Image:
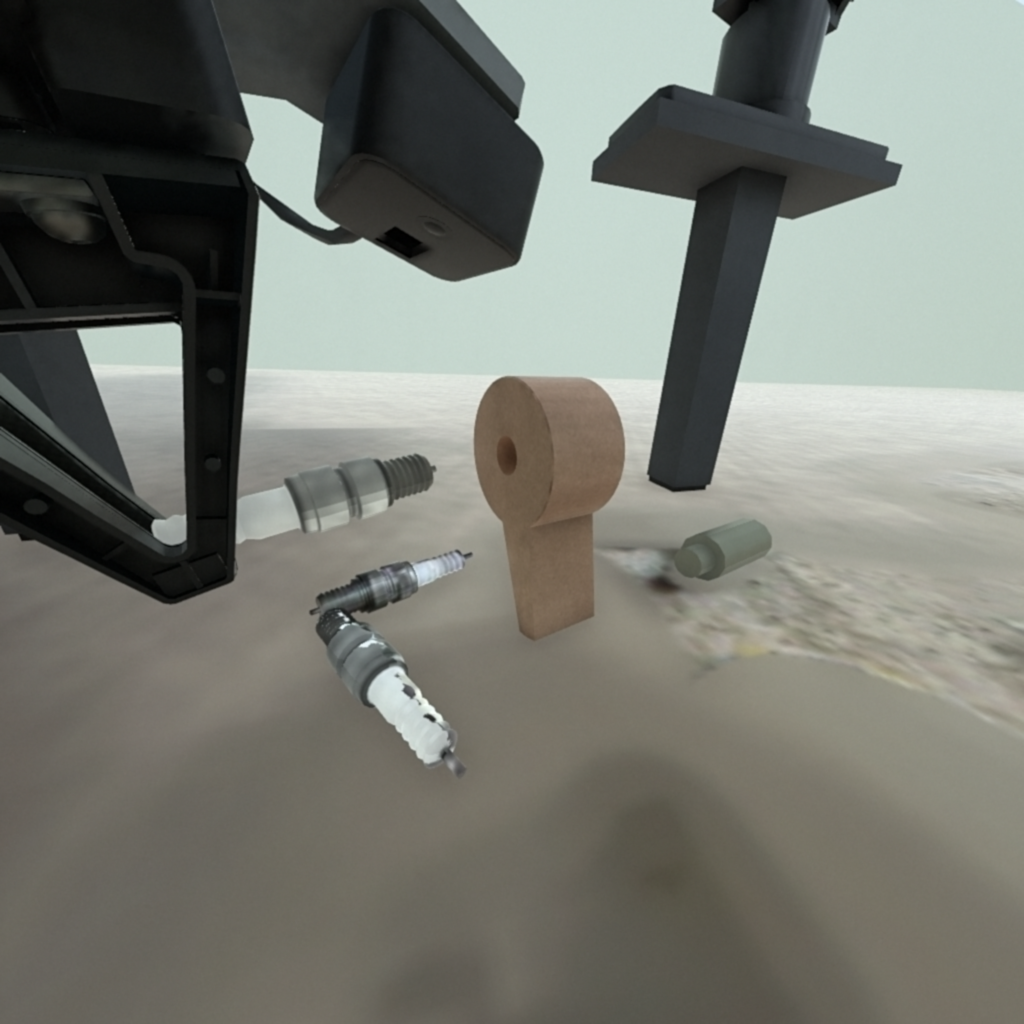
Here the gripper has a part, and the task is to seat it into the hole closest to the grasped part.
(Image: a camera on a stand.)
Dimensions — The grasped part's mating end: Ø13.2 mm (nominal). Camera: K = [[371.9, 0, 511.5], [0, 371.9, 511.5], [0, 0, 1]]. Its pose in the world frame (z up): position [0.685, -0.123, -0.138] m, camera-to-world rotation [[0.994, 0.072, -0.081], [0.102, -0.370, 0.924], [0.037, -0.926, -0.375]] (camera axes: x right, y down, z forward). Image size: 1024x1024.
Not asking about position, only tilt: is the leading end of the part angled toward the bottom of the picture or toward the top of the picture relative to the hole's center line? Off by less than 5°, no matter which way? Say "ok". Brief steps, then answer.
Leading end at (436, 468)
50 mm back along its center line: (275, 511)
If it were straight, that would be at (268, 487)
The difference has a component of 24.4 px toward the bottom of the picture
At about 3.62 px/mm, that's 24.4 / 3.62 = 6.7 mm
Its back end leans asin(6.7 / 50) = 8° that way, so its leading end points toward the top of the picture
So: up
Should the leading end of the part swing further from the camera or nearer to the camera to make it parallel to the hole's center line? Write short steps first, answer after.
If it were straight, the part would be seen about 70° from end-on
It's seen about 64° from end-on
Its back end leans 70 - 64 = 6° nearer to the camera, so its leading end points further from the camera
So: nearer
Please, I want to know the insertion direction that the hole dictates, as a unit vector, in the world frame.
[0.79, 0.61, 0.00]
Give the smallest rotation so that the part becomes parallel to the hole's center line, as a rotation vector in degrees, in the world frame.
[-4, 5, -8]
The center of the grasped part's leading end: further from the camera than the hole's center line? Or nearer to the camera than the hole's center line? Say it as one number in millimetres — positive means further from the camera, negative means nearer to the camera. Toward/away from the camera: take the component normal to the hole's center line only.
-0.3
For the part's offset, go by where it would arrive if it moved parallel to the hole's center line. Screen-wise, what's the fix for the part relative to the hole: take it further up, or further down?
Take it further up on the screen.
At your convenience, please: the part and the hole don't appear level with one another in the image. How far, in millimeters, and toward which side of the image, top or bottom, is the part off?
Toward the bottom, 1.6 mm
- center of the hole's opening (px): (506, 455)
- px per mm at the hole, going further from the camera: 1.3
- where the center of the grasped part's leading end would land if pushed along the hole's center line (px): (507, 460)
